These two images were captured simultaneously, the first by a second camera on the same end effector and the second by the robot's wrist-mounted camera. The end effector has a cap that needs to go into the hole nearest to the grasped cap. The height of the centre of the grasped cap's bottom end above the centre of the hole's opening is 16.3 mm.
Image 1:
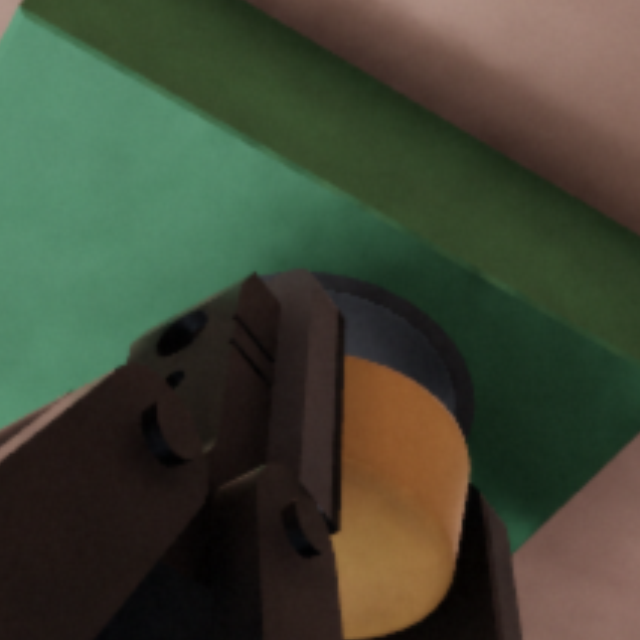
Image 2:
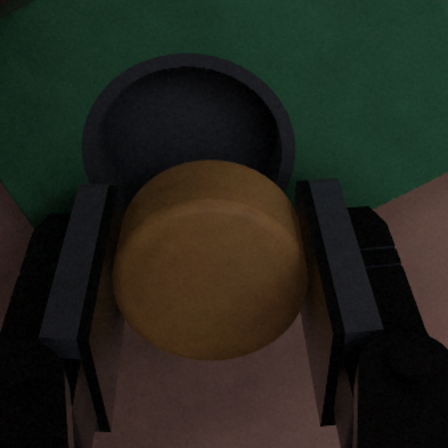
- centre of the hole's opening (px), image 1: (317, 397)
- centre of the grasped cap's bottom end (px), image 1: (339, 445)
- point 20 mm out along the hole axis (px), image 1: (294, 511)
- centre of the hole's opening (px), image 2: (188, 155)
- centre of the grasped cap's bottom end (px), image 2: (210, 238)
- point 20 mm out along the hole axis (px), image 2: (185, 209)
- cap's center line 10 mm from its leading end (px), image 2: (210, 267)
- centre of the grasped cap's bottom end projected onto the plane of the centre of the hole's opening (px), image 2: (209, 192)
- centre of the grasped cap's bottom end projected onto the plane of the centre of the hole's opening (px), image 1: (354, 354)

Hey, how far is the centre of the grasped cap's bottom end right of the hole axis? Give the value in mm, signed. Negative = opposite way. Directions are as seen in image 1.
4

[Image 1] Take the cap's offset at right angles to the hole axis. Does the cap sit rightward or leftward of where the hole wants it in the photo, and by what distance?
Rightward, 4 mm

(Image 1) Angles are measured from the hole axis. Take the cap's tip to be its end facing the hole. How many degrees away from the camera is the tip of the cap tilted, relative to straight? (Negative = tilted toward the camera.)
-4°

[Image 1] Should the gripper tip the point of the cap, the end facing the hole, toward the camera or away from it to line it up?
Away from it

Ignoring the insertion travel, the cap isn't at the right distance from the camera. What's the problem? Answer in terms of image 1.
It's too close to the camera.

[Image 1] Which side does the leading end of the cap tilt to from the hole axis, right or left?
right

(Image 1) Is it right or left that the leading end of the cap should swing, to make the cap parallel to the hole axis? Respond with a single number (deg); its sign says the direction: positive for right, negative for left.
-3
